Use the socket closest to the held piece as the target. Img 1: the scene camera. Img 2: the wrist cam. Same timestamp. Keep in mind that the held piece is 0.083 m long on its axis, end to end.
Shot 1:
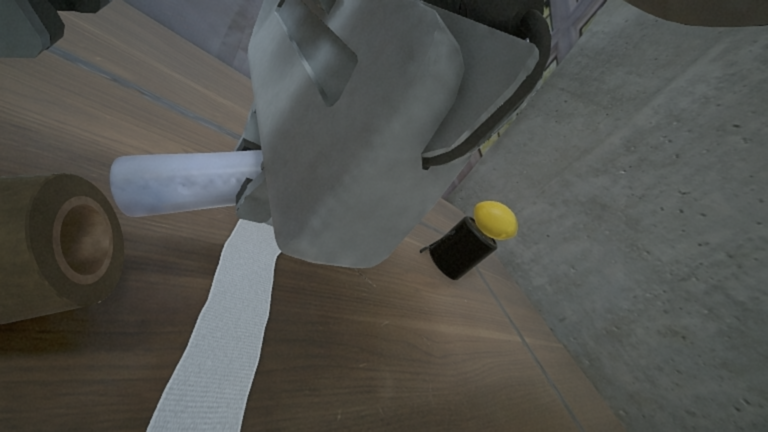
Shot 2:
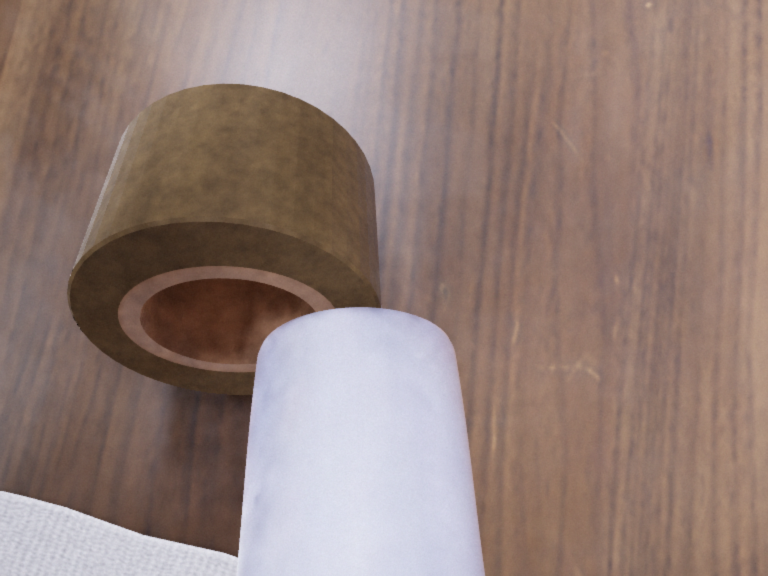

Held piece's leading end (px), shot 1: [126, 186]
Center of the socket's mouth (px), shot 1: [87, 239]
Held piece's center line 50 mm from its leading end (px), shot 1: [234, 178]
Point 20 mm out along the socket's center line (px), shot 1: [142, 231]
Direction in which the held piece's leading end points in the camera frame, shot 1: [-0.91, 0.15, -0.39]
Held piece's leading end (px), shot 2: [357, 353]
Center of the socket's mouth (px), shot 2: [232, 325]
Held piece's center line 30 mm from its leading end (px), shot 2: [360, 525]
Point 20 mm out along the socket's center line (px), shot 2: [219, 415]
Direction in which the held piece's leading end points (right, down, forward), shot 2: [-0.05, -0.78, 0.62]
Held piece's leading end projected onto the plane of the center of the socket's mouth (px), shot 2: [355, 295]
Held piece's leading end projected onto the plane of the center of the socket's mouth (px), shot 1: [92, 189]
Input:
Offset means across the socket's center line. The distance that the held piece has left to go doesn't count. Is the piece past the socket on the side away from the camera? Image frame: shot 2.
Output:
No
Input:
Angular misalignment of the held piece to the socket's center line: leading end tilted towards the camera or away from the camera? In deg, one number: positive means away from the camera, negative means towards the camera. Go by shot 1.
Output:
0
